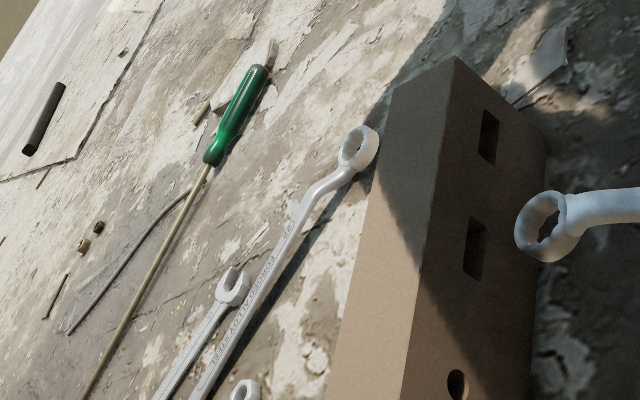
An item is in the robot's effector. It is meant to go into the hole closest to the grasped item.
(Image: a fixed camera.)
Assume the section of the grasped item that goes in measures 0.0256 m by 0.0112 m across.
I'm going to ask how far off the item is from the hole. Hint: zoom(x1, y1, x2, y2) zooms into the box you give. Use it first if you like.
zoom(330, 90, 640, 400)
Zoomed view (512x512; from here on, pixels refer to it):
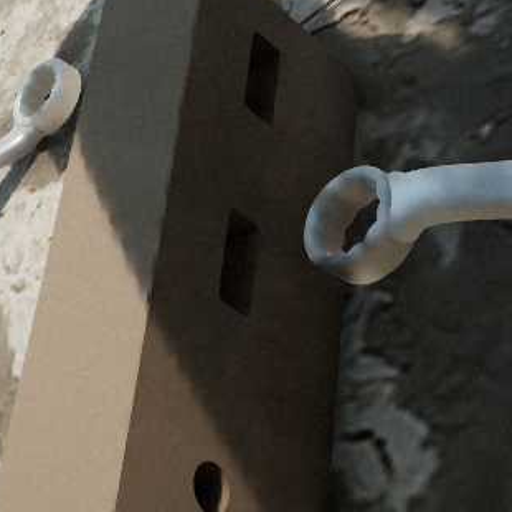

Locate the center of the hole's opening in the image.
[239, 261]

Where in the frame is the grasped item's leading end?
[317, 244]

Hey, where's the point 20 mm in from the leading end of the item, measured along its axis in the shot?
[386, 213]

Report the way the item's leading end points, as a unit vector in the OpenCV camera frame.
[-0.56, 0.38, 0.73]

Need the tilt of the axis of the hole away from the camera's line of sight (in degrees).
54

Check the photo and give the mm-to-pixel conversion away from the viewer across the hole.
2.4

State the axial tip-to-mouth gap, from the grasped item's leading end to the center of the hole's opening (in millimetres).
21

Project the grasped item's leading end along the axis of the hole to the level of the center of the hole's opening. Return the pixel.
[246, 264]

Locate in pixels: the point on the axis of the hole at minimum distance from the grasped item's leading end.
[310, 241]

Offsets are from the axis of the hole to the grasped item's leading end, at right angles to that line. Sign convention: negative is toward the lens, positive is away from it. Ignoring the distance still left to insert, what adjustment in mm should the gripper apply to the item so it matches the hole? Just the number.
-2

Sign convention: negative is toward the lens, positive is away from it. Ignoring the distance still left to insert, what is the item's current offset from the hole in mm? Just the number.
2

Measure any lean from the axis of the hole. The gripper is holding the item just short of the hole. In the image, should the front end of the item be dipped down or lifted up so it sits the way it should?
up

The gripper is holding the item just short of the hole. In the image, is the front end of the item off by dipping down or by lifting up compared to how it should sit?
down

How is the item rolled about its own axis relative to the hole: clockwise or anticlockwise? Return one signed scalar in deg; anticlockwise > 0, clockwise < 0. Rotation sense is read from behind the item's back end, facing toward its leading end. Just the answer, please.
+2

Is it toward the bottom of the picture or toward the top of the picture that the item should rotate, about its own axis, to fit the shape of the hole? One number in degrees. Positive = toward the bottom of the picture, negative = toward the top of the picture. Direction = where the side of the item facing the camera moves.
-2

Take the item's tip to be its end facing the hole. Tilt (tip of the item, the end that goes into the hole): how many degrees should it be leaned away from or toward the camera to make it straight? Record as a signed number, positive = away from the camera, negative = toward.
-3°

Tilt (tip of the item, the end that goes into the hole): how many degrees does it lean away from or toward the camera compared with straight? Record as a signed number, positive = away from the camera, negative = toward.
3°

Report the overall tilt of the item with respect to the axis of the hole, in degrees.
7
